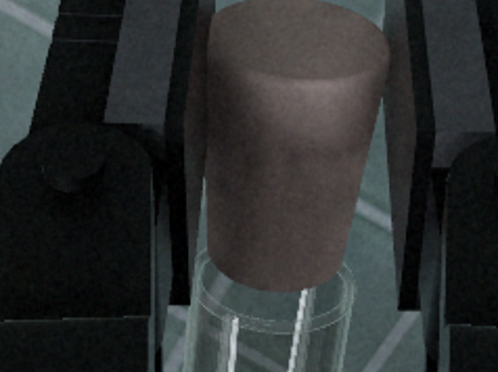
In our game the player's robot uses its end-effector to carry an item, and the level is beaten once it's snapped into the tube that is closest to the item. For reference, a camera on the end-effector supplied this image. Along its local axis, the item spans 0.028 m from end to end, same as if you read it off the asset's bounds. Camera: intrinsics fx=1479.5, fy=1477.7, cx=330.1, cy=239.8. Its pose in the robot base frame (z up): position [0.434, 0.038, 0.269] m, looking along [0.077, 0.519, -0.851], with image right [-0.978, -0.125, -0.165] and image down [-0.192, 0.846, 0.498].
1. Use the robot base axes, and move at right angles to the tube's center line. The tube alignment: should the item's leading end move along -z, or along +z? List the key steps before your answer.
Move right ≈ 0.2 mm, along [-0.99, 0.00, -0.13]
Move farther from the camera ≈ 1.7 mm, along [0.13, -0.01, -0.99]
z: 0.2 × -0.13 + 1.7 × -0.99 = -1.7 mm
Answer: -z

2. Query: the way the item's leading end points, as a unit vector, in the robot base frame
[-0.01, 1.00, -0.06]

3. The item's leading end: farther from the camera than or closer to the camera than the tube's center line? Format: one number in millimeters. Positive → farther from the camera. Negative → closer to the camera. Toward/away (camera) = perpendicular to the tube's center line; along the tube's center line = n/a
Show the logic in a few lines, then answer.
Leading end at [274, 254], tube at [273, 277]
Gap along the axis ≈ 4.3 mm
Pushed straight in, it lands at [271, 285]
Its miss has a component of 8.3 px closer to the camera
Scale that way ≈ 4.78 px/mm
Offset = 8.3 / 4.78 = 1.7 mm
Answer: -1.7

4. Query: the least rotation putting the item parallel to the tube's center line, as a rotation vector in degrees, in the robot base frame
[3, 0, -1]

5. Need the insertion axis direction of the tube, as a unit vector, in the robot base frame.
[0.00, 1.00, -0.01]

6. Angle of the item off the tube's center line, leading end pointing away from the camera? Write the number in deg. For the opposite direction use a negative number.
3

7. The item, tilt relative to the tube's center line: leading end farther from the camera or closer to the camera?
Farther

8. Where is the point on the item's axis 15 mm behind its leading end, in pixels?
[286, 140]

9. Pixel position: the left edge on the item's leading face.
[206, 246]

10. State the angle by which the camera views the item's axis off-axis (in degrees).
55

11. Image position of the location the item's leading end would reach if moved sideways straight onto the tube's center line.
[277, 246]
